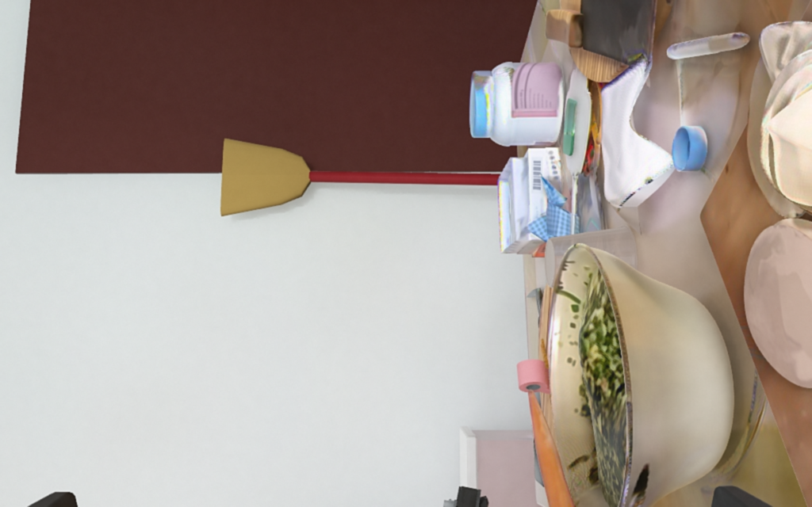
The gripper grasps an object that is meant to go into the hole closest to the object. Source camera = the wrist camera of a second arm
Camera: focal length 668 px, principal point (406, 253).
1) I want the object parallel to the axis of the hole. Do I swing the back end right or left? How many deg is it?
8.5° left
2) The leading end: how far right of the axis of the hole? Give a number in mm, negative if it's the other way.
-3.9
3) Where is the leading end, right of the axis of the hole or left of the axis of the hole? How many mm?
3.9 mm left
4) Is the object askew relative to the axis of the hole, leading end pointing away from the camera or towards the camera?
towards
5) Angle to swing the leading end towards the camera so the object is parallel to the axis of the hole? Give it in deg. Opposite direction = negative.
-2.6
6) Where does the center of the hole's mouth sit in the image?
(533, 387)
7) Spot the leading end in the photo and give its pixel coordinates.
(530, 389)
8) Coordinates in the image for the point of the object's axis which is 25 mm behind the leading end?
(535, 410)
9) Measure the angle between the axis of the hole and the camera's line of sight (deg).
68.3
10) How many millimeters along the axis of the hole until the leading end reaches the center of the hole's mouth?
3.1 mm
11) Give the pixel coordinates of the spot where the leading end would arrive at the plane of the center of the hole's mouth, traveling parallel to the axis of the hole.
(529, 387)
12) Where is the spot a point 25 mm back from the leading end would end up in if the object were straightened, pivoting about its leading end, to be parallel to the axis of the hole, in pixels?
(532, 410)
